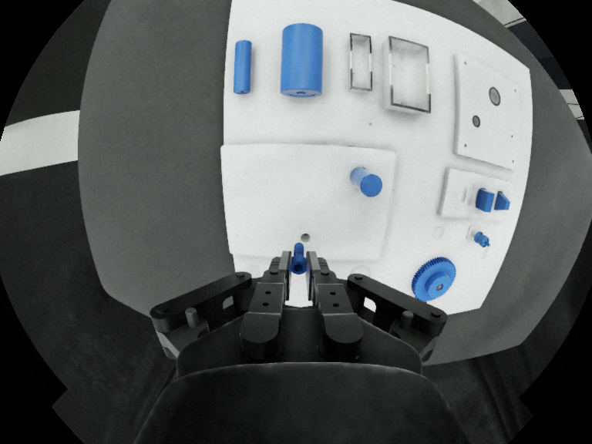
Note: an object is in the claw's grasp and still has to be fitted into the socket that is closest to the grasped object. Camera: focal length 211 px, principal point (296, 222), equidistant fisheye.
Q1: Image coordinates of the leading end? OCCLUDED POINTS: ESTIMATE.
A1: (299, 246)

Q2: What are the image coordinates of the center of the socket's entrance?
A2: (305, 238)

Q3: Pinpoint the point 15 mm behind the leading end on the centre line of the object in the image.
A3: (298, 257)

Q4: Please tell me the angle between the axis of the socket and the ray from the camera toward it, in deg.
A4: 26.2

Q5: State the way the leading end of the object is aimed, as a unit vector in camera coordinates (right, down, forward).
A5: [0.03, -0.45, 0.89]

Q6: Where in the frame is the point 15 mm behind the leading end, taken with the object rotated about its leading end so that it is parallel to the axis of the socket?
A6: (298, 255)

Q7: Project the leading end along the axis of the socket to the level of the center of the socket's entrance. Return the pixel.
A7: (299, 237)

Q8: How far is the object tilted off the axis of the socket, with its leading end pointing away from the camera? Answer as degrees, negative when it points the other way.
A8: -5.1

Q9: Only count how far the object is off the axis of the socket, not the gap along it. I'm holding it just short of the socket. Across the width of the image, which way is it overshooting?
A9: To the left.

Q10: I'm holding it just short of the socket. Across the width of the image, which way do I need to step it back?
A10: To the right.

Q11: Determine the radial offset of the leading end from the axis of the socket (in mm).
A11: 5.2
